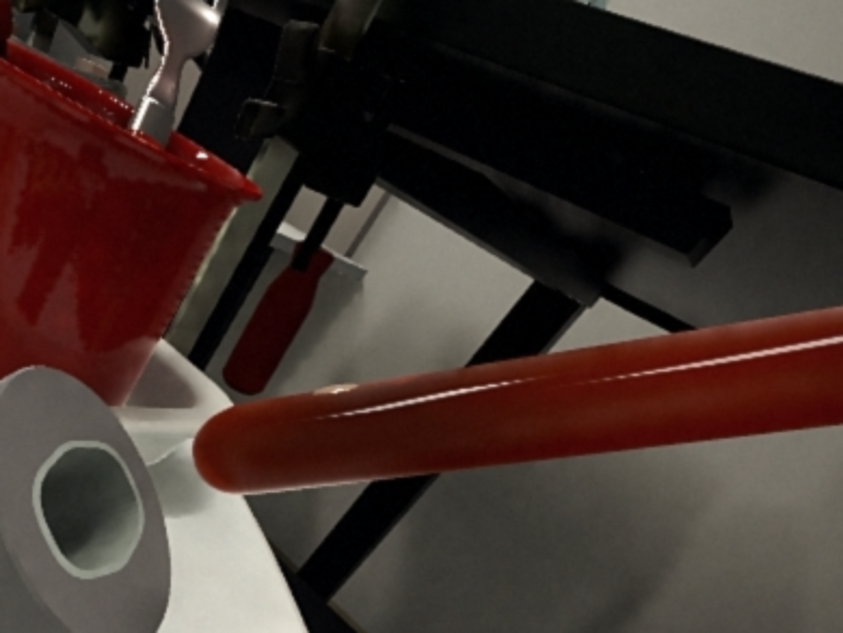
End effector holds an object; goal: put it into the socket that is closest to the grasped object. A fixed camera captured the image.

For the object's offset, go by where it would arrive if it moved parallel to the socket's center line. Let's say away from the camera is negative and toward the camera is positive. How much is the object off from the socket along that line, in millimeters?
-2 mm
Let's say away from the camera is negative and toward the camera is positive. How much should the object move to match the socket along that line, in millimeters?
+2 mm
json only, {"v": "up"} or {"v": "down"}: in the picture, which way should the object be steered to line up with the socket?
{"v": "down"}
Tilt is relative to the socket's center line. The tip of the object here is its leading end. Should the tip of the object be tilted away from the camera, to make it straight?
Yes
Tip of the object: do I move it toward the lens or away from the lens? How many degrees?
Away from the lens, 5°
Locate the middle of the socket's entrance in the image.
(95, 505)
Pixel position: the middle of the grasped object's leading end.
(195, 454)
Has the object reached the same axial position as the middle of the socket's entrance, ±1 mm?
no
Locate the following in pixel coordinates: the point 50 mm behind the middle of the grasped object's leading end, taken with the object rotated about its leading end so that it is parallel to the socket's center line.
(763, 226)
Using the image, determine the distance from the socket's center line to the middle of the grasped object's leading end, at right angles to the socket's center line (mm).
2 mm
